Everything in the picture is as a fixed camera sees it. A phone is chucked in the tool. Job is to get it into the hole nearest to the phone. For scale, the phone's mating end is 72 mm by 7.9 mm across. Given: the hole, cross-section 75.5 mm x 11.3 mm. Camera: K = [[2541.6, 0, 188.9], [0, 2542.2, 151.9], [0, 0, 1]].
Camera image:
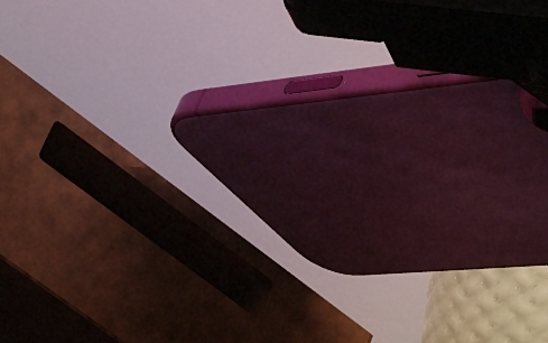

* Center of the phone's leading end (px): x=244, y=189
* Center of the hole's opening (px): x=159, y=221
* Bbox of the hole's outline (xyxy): [37, 118, 274, 320]
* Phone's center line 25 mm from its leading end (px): x=318, y=182
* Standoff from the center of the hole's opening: 13 mm
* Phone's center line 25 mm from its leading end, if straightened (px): x=307, y=173
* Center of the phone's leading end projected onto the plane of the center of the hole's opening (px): x=212, y=197

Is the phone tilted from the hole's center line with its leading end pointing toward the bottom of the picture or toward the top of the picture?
Up

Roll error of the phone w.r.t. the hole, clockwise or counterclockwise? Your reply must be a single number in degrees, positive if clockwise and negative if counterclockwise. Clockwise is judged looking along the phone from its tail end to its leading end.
0

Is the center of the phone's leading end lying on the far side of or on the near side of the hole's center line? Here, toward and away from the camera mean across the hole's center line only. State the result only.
Far side

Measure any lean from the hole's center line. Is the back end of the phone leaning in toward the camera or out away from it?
away

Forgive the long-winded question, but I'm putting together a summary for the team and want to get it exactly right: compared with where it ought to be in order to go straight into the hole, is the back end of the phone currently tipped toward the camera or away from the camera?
Away
